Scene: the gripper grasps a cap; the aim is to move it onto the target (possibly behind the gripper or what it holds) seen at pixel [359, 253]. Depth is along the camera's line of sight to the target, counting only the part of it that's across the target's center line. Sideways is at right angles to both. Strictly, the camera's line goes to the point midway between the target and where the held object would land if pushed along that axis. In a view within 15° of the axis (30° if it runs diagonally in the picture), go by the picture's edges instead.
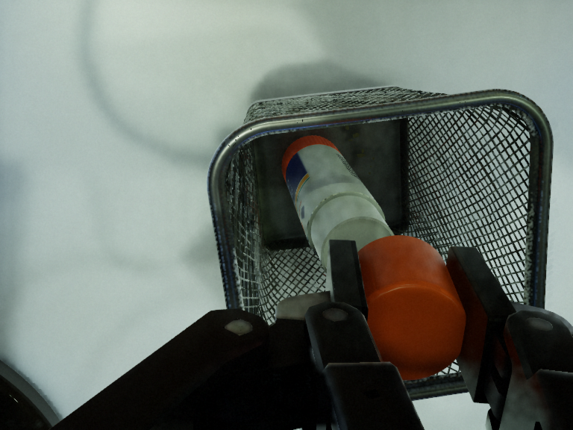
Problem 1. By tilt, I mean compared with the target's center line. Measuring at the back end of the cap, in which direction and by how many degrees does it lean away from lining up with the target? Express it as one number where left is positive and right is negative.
+8°
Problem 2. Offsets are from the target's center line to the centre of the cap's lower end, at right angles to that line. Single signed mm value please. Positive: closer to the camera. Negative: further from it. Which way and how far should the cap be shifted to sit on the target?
-1
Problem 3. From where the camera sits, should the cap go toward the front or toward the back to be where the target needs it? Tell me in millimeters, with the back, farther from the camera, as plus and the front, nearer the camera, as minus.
+1 mm
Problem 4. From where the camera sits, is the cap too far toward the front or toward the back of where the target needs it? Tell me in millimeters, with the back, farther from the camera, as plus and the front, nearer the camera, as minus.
-1 mm
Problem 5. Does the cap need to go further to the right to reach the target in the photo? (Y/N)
N
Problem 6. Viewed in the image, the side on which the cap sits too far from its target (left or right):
Right
